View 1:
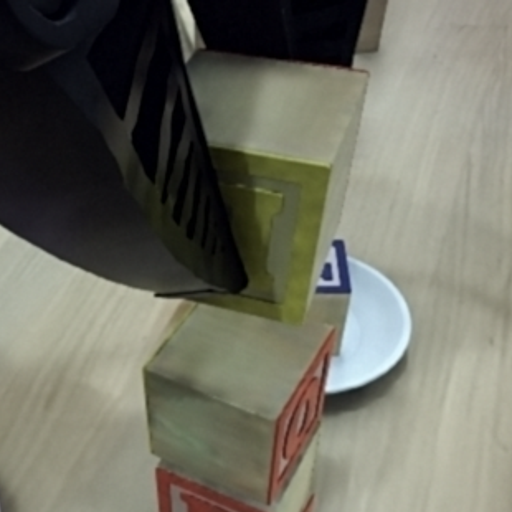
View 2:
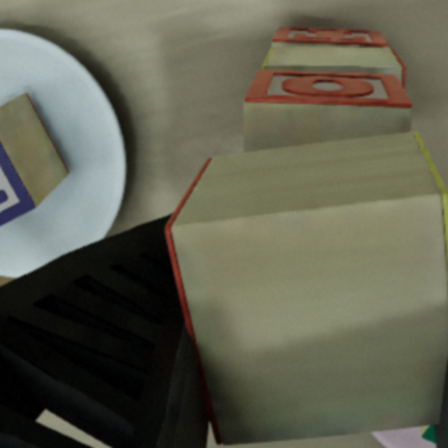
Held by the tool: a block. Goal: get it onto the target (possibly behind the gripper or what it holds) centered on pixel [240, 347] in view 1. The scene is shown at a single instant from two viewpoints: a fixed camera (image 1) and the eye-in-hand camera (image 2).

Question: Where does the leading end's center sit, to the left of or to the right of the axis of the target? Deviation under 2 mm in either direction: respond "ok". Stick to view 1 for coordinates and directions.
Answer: ok
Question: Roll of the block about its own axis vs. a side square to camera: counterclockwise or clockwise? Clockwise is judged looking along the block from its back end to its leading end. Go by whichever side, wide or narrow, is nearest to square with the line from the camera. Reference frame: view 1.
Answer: clockwise
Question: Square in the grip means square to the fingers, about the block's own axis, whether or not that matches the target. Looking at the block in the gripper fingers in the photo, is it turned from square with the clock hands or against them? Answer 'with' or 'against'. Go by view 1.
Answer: against
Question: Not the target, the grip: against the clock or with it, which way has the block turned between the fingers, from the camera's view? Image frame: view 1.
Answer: against
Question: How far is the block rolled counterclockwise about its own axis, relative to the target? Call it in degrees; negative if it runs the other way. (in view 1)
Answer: +10
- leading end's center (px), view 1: [242, 255]
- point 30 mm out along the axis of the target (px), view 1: [247, 223]
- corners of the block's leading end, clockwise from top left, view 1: [193, 196], [339, 224], [302, 327], [137, 288]
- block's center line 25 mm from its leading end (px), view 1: [254, 124]
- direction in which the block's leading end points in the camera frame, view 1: [0.03, 0.66, 0.75]
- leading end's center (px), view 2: [325, 238]
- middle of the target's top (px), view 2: [324, 184]
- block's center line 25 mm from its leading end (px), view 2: [322, 316]
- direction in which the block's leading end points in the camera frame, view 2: [0.00, -0.35, 0.94]
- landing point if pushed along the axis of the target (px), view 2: [324, 187]
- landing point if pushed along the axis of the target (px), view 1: [238, 346]
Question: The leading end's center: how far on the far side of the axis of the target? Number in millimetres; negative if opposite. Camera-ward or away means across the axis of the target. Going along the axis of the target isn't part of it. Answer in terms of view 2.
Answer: +0.6
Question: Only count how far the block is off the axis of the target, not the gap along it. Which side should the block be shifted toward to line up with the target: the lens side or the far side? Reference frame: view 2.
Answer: the lens side
